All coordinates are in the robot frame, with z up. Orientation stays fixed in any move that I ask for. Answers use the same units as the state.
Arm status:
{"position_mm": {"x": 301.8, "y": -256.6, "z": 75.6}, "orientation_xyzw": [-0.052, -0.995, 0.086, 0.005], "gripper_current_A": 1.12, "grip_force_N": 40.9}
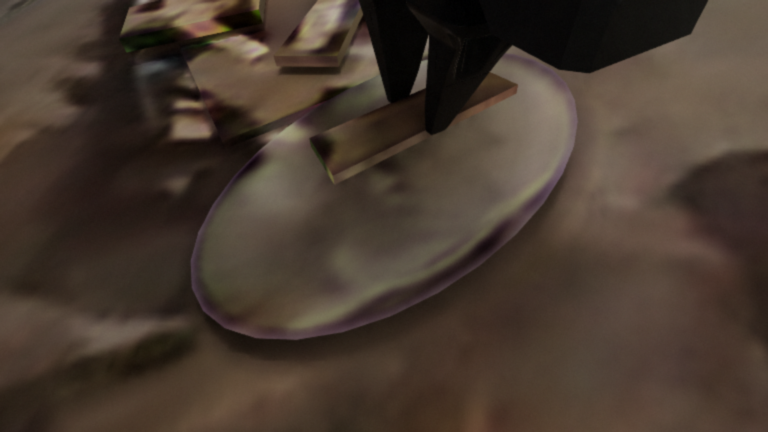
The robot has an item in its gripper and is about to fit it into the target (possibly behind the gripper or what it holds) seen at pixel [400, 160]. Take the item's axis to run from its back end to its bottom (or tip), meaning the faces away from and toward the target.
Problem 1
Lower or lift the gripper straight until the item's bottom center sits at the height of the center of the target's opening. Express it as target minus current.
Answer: {"x": 0.0, "y": 0.0, "z": -20.8}

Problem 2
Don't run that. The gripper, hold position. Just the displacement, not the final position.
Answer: {"x": 0.0, "y": 0.0, "z": 0.0}
